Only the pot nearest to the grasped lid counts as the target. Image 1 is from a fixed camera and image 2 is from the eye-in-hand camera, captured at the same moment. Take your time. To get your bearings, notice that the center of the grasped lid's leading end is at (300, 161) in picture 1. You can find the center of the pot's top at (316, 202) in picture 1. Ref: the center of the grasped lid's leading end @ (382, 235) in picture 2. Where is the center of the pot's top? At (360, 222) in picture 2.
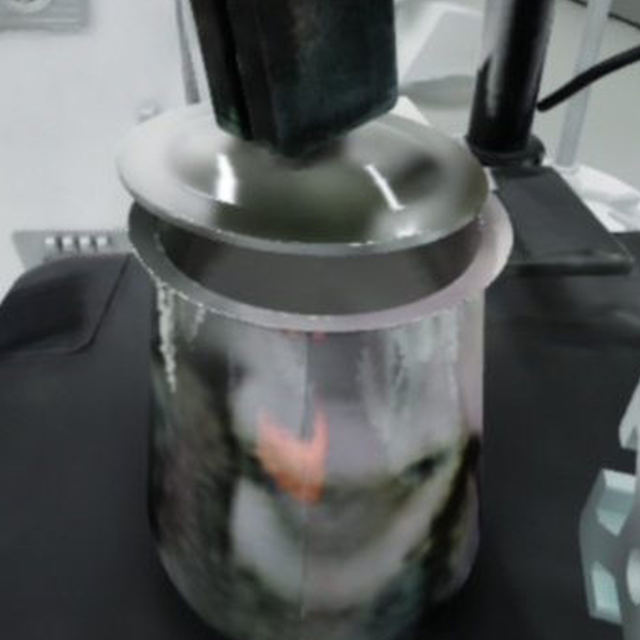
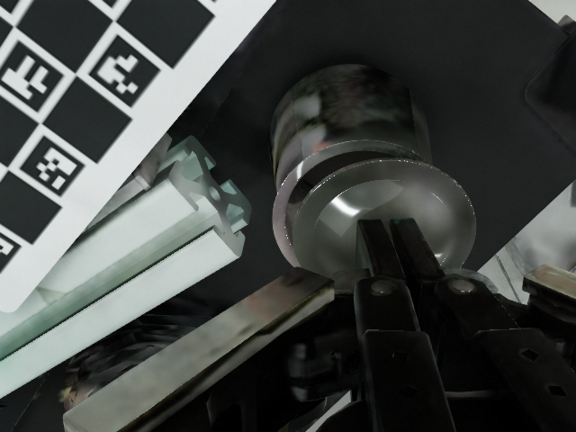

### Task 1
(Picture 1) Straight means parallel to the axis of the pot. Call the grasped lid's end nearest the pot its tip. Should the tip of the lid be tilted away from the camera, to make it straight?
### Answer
Yes

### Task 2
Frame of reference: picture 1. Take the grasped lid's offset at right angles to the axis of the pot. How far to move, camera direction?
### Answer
7 mm toward the camera.

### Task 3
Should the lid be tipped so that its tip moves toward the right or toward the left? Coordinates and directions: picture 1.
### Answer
Its tip should move toward the right.

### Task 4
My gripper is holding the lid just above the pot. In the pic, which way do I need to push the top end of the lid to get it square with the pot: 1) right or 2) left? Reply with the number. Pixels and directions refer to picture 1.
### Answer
2

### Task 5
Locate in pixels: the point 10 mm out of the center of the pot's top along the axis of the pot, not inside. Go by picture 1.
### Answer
(317, 141)

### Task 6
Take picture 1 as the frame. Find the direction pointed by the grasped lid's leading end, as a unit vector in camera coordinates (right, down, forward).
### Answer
[-0.05, 0.89, 0.45]

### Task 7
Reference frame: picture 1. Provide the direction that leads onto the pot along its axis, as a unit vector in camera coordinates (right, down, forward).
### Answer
[0.02, 0.87, 0.50]

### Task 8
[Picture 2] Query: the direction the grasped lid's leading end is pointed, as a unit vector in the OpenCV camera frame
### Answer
[0.03, -0.58, 0.82]

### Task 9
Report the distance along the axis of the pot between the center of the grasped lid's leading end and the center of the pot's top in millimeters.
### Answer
4 mm

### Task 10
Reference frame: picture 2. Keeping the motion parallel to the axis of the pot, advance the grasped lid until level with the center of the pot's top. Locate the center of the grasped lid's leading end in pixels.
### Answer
(381, 229)

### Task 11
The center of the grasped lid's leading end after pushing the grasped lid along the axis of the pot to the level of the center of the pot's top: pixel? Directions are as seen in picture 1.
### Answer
(300, 181)
